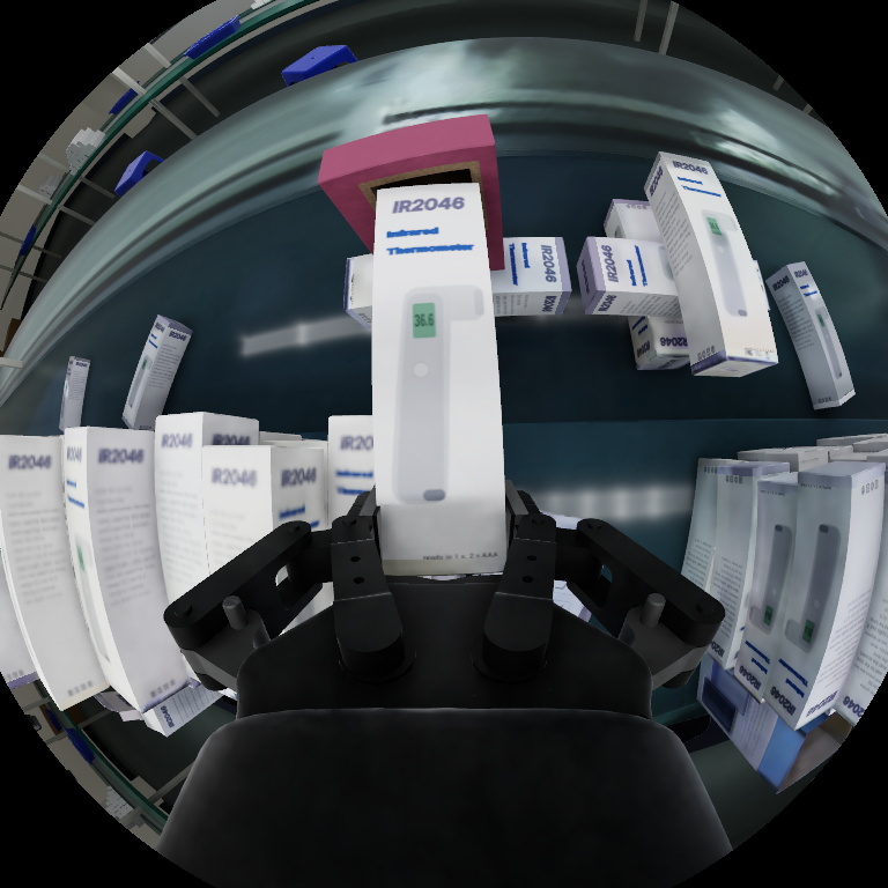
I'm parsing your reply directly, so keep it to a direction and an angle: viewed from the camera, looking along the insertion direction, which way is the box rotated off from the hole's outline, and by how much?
clockwise 9.3°

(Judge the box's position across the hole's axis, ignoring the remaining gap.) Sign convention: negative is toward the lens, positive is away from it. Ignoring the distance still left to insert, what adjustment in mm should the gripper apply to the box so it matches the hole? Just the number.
-1.9
